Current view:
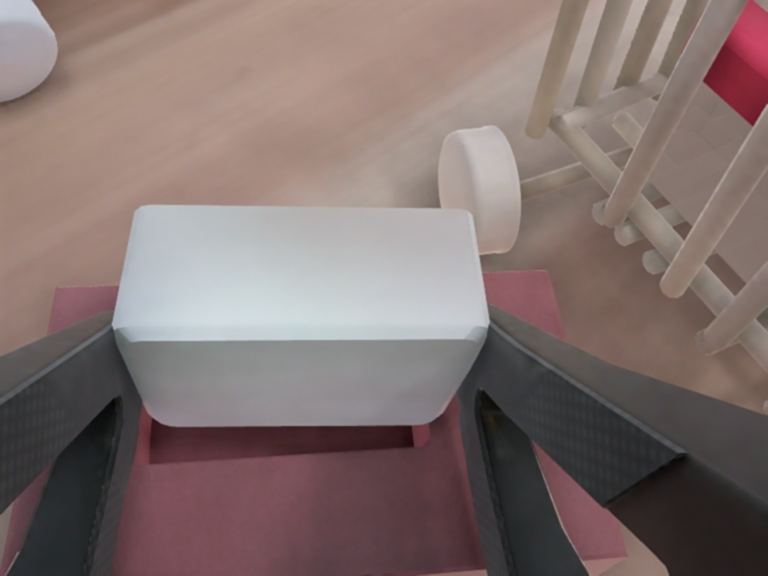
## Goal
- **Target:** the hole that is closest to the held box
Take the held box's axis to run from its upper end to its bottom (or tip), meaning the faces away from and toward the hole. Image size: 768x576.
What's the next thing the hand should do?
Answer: Twist the held box 3° counterclockwise, as seen from its upper end. Move the held box 4.6 mm left and 2.0 mm towards the camera. Then push it straight in.

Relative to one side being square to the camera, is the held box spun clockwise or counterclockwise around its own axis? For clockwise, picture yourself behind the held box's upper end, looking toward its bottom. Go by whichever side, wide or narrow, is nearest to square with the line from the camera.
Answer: clockwise

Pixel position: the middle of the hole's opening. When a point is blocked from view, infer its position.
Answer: [279, 392]

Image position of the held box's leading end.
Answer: [303, 370]

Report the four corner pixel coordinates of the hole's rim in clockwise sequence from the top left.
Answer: [135, 341], [415, 328], [431, 445], [120, 466]

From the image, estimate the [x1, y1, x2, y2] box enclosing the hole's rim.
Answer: [120, 328, 431, 466]

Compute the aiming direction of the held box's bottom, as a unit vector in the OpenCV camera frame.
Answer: [-0.08, 0.56, 0.82]

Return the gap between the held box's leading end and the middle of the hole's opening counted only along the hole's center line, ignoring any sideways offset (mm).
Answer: 3.6 mm

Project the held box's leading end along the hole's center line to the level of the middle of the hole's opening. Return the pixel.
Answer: [304, 379]
